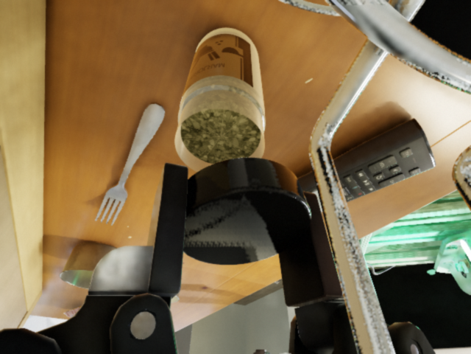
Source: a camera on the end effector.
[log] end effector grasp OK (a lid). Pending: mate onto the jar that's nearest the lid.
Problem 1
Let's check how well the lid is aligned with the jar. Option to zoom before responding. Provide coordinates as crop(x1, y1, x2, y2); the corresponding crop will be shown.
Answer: crop(130, 90, 320, 280)
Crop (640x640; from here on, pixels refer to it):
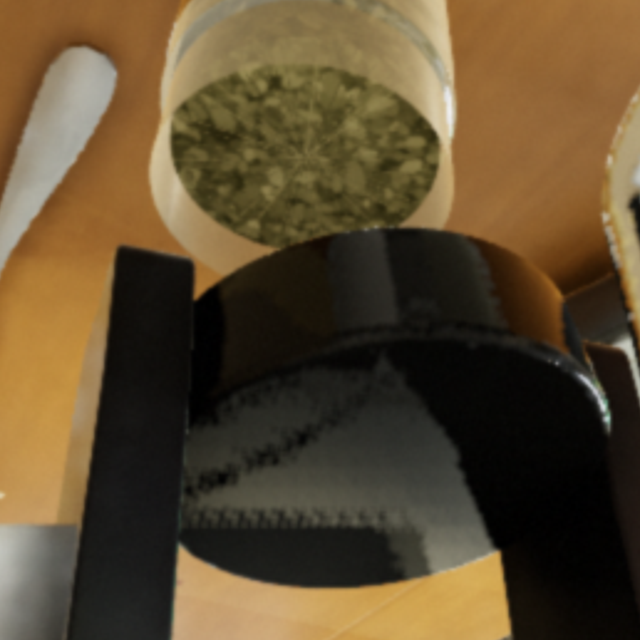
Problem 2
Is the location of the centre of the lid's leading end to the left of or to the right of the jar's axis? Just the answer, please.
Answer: Right
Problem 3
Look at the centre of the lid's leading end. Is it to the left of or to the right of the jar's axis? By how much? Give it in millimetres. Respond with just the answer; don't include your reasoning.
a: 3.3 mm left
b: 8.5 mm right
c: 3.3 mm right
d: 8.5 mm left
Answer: b
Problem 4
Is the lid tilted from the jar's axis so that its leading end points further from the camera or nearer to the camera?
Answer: Further
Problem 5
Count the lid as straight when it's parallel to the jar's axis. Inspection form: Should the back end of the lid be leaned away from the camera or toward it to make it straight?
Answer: The back end should be leaned 2° away from the camera.
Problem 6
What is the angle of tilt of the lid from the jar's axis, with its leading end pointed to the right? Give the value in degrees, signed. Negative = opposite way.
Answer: -8
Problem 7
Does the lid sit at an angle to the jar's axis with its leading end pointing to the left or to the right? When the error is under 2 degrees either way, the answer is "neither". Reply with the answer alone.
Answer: Left
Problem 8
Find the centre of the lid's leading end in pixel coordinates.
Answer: (366, 383)
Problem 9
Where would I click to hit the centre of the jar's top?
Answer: (305, 157)
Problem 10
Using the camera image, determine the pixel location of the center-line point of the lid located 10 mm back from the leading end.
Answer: (381, 462)
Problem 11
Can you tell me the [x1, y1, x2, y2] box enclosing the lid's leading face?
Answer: [151, 224, 572, 495]
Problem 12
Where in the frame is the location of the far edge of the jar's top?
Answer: (304, 252)
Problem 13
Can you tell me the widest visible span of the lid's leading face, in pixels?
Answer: 425 px
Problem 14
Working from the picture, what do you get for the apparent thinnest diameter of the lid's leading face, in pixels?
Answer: 263 px
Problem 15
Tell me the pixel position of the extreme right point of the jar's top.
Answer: (440, 163)
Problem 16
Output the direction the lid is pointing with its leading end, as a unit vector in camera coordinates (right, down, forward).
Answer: [-0.14, -0.71, 0.69]
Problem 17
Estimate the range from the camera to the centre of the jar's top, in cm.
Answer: 11.7 cm
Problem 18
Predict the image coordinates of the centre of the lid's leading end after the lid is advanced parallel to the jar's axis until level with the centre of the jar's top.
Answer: (367, 162)
